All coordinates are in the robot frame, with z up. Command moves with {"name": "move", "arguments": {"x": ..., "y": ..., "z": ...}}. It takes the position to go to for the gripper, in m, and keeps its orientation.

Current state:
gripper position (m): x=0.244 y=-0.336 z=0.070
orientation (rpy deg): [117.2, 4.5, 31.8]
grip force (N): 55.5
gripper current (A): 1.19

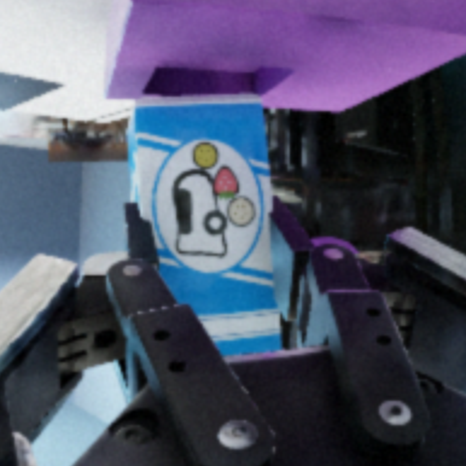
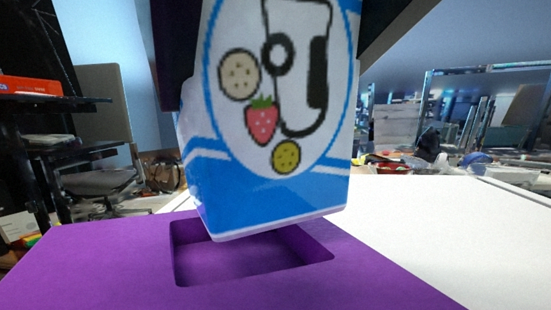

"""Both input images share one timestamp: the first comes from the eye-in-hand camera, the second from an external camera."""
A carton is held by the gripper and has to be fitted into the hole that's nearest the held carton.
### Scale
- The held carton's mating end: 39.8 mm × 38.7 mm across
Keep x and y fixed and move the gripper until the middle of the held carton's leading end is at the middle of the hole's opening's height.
{"name": "move", "arguments": {"x": 0.244, "y": -0.336, "z": 0.061}}
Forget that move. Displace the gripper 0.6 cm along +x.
{"name": "move", "arguments": {"x": 0.250, "y": -0.336, "z": 0.070}}
